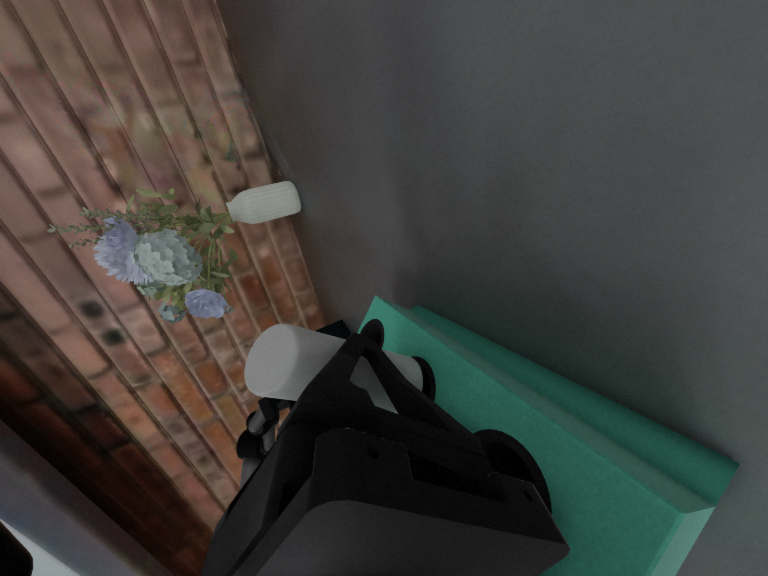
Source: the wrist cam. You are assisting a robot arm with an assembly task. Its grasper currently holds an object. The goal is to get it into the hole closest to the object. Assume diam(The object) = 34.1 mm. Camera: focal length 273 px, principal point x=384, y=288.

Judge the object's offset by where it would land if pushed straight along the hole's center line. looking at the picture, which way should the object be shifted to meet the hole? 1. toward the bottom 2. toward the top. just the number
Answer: 1
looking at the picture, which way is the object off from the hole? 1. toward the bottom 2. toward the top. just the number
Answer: 2
